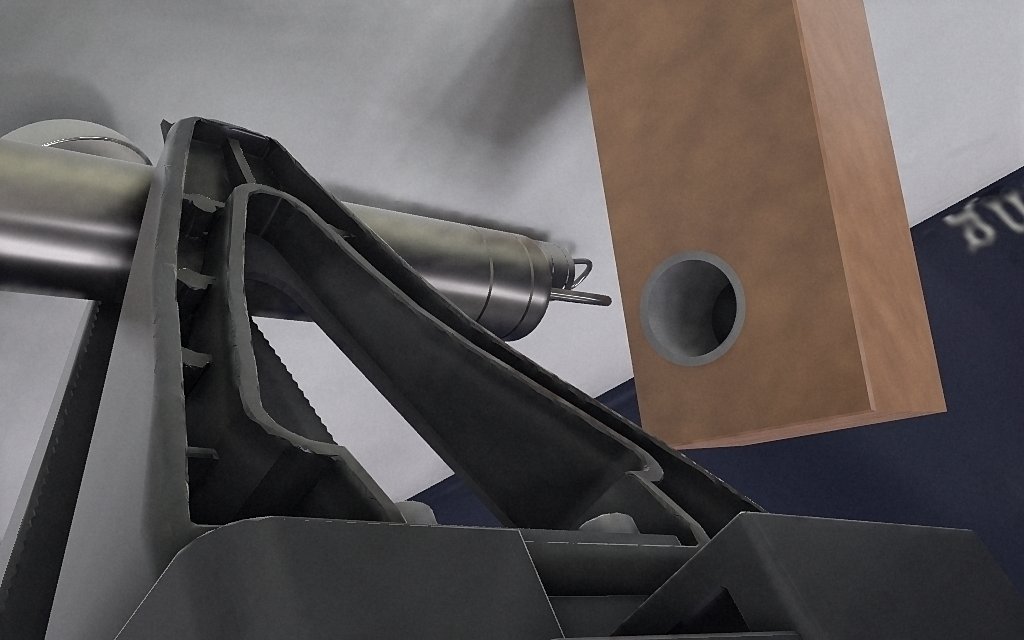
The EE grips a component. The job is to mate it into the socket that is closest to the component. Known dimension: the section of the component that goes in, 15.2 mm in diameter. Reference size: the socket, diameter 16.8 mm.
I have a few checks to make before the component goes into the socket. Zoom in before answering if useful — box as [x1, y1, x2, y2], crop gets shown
[340, 50, 870, 580]
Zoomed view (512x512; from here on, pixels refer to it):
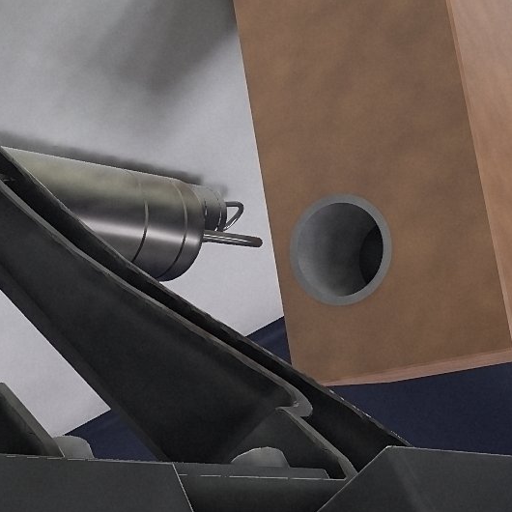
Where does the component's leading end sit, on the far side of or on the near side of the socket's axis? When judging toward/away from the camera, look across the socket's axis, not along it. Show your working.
Leading end at [247, 241], socket at [339, 249]
Gap along the axis ≈ 31.4 mm
Pushed straight in, it lands at [334, 255]
Its miss has a component of 3.5 px to the far side
Scale that way ≈ 5.11 px/mm
Offset = 3.5 / 5.11 = 0.7 mm
Answer: far side
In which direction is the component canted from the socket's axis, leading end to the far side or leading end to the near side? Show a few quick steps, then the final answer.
If it were straight, the component would be seen about 30° from end-on
It's seen about 43° from end-on
Its back end leans 43 - 30 = 13° to the far side, so its leading end points to the near side
Answer: near side
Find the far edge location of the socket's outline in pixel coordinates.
[297, 243]
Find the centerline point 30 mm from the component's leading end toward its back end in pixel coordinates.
[102, 220]
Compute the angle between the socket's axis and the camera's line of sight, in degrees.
26°
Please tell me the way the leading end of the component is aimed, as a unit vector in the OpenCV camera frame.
[0.72, 0.09, 0.69]
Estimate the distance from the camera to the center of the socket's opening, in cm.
21.1 cm
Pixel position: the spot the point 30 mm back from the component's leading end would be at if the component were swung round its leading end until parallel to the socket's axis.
[137, 225]
